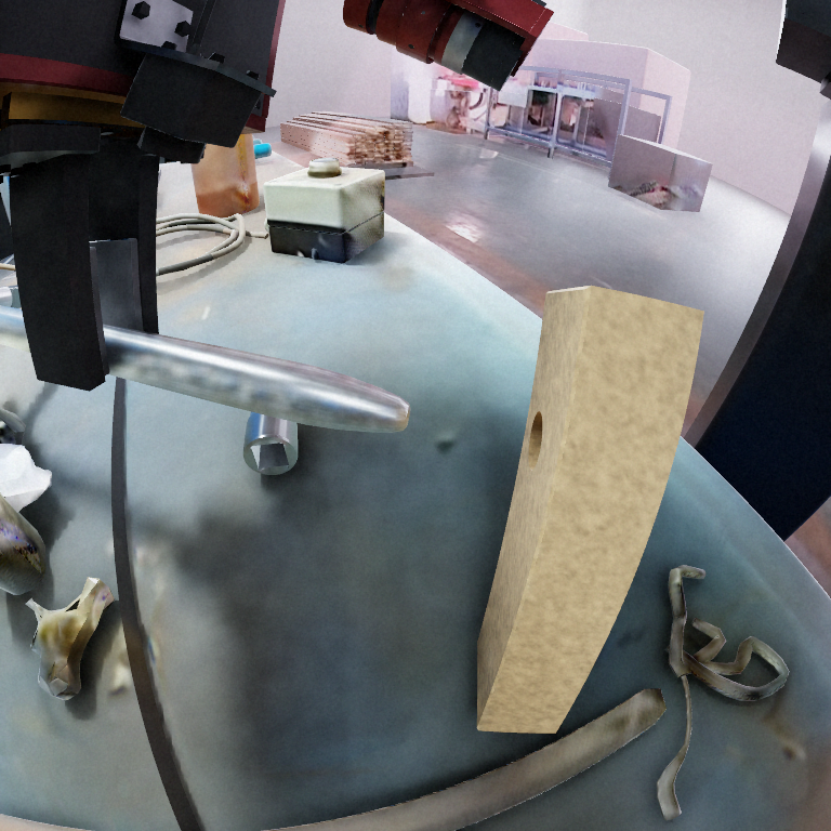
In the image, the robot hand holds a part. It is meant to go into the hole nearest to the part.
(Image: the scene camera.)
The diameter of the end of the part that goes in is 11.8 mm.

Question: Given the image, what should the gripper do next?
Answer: Tilt the part's rear end 5.2° down in the image and 2.4° away from the camera, pivoting on its leading end. Move the part 2 mm down in the image and 8 mm toward the camera. Then push it straight in.
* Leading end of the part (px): (408, 417)
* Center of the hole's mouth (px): (535, 440)
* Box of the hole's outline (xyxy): [528, 411, 542, 470]
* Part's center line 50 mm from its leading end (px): (221, 375)
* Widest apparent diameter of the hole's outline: 59 px
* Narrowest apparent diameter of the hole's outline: 12 px
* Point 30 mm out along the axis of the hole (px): (397, 423)
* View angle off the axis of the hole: 78.3°
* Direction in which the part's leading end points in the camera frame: [0.97, 0.22, -0.04]
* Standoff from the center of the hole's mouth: 29 mm
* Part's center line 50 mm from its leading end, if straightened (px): (222, 393)
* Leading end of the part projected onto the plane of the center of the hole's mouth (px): (529, 433)
